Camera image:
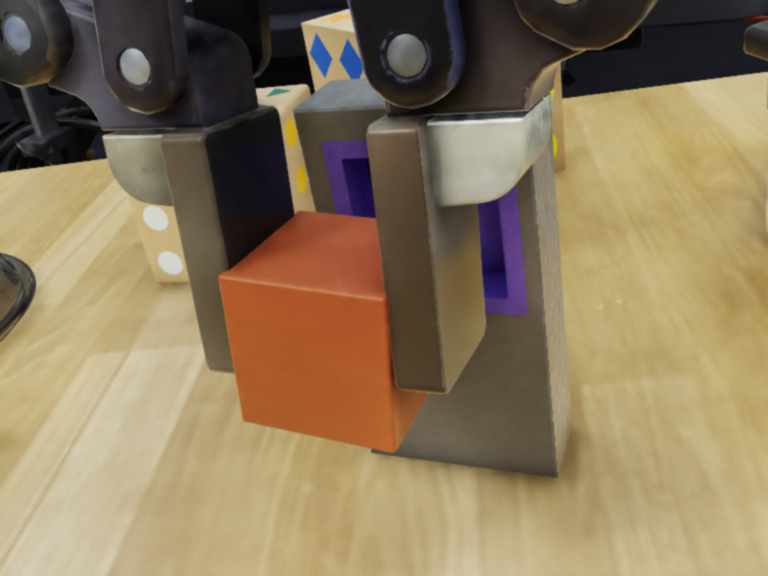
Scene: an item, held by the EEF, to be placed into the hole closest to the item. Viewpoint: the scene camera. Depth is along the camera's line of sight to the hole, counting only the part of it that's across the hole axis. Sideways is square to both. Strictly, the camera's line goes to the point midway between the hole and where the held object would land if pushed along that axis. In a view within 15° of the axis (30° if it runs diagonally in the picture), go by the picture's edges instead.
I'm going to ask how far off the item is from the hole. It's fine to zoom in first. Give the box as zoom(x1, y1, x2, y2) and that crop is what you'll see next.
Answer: zoom(200, 90, 600, 490)
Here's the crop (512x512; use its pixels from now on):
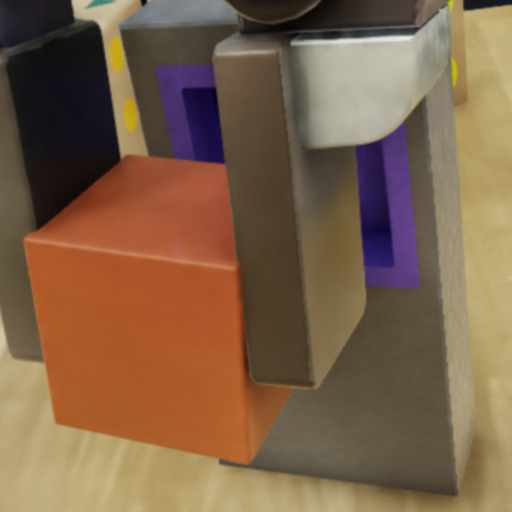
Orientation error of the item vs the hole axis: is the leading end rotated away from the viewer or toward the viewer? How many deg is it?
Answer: Away, 3°
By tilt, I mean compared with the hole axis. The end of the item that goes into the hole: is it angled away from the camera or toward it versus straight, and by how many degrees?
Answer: Away from the camera, 3°
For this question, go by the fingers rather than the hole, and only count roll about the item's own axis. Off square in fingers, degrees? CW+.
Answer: +5°
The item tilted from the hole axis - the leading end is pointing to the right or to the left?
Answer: Right
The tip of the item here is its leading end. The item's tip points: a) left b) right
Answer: b
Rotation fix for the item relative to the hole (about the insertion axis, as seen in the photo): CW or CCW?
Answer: CCW
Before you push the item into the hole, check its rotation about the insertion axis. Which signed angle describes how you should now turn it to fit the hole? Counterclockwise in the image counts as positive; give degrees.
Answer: +5°
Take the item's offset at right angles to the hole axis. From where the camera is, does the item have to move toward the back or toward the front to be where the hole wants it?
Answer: back
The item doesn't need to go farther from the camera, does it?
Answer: Yes, it does.
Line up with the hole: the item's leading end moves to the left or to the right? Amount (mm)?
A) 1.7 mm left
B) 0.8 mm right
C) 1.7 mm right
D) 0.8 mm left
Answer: C
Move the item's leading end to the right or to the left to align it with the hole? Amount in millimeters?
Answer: Right, 1.7 mm
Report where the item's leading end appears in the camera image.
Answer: (223, 252)
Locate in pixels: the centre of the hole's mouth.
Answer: (288, 178)
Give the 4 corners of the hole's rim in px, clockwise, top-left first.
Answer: (180, 87), (375, 83), (395, 267), (215, 258)
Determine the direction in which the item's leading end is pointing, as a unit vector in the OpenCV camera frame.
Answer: [0.37, -0.45, 0.81]
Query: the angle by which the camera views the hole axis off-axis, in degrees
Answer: 33°
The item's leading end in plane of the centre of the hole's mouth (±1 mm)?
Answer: No
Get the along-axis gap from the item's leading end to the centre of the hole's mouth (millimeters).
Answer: 26.1 mm
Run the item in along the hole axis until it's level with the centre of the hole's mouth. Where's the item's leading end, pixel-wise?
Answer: (286, 163)
